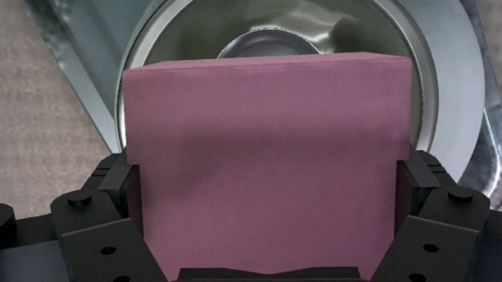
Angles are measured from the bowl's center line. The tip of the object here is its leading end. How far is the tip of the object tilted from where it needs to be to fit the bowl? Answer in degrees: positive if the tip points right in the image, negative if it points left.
+2°
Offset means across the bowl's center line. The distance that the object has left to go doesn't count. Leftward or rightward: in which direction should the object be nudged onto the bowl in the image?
Rightward
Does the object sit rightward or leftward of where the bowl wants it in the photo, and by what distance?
Leftward, 10 mm
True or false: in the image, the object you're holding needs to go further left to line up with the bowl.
False
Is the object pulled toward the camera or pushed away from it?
pulled
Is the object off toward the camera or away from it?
toward
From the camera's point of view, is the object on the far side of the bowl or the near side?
The near side
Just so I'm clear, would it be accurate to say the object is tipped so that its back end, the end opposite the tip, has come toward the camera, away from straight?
Yes
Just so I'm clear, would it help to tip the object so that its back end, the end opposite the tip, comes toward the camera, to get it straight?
No
